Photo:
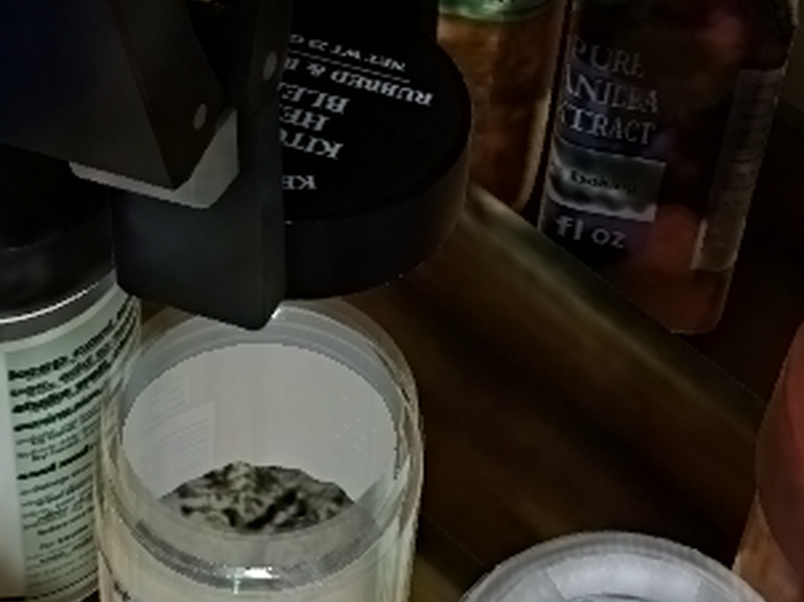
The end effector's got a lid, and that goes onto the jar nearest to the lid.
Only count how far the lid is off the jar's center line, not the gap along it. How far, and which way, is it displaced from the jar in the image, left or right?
3 mm right
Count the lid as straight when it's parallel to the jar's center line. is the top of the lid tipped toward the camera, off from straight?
no
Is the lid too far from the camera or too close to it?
Too far from the camera, by 22 mm.
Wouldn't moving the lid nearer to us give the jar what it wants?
Yes
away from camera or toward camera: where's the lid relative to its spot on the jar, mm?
away from camera, 22 mm
